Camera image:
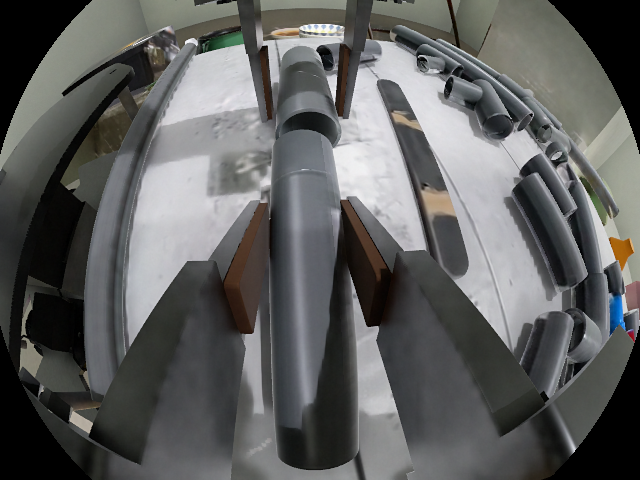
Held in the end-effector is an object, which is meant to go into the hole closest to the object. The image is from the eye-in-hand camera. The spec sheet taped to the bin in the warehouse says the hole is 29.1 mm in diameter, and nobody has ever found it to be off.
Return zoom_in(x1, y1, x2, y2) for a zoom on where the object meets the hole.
zoom_in(180, 70, 530, 420)
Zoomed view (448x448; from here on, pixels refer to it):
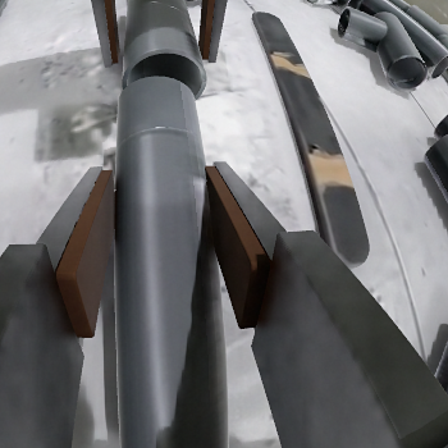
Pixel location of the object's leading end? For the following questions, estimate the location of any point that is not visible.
x=156, y=105
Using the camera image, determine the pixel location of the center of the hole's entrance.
x=164, y=82
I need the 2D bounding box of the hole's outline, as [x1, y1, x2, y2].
[127, 52, 201, 108]
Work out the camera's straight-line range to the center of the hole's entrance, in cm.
11.7 cm
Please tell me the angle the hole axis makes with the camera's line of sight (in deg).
40 degrees
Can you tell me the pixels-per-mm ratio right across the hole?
2.6
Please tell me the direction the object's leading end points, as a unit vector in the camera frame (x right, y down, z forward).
[-0.06, -0.92, 0.38]
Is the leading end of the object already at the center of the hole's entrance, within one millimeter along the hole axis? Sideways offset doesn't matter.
no
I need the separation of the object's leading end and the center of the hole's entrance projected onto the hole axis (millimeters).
15.5 mm
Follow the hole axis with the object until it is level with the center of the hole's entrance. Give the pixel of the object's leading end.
x=154, y=77
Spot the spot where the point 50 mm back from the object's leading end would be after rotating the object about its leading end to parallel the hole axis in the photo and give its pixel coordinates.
x=167, y=243
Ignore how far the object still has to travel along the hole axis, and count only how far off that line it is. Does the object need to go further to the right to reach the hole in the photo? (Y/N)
Y
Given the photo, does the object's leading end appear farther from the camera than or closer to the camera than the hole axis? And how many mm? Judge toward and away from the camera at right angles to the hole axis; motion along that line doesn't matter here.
closer, 3.2 mm
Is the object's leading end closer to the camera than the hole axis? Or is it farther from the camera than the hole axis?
closer
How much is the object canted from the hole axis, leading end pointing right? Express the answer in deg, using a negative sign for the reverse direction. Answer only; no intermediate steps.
2
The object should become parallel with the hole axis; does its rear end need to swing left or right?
right
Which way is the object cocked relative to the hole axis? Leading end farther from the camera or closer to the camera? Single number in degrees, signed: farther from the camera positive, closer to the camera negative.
-1
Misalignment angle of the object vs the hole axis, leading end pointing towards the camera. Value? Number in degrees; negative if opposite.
1
